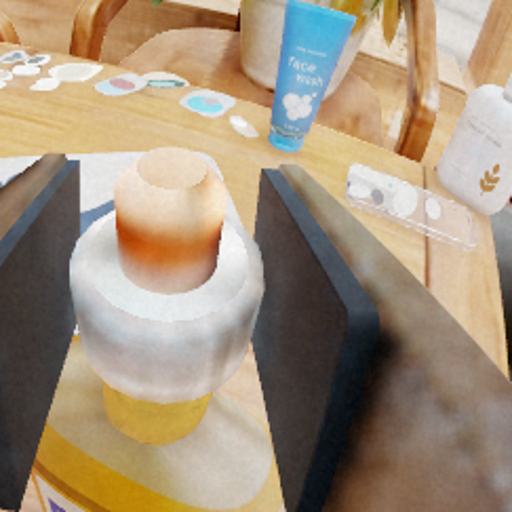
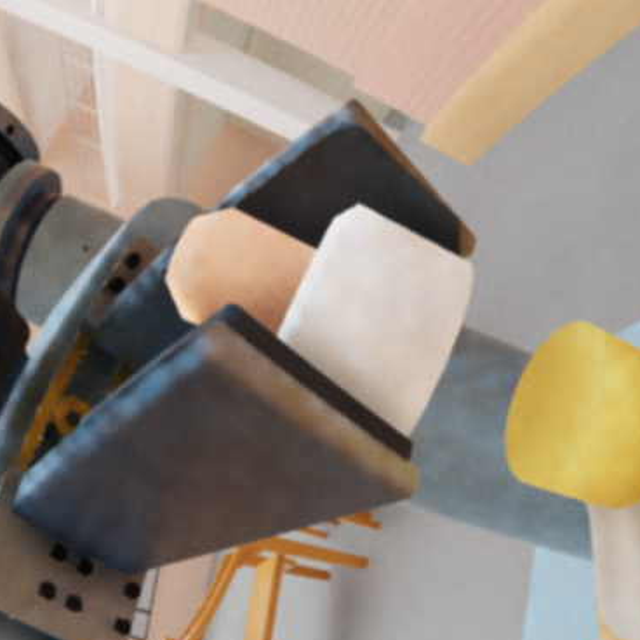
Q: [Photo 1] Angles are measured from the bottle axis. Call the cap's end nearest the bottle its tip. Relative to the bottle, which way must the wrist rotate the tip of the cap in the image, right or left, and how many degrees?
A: Left, 4.3 degrees
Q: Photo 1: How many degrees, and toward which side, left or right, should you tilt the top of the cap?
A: 4.3 degrees, right
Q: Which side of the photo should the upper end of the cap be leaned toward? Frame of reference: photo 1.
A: The right.
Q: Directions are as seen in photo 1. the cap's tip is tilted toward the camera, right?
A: no
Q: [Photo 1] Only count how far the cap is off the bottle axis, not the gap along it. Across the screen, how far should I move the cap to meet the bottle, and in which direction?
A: 0.6 mm to the right
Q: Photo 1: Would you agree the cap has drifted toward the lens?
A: Yes
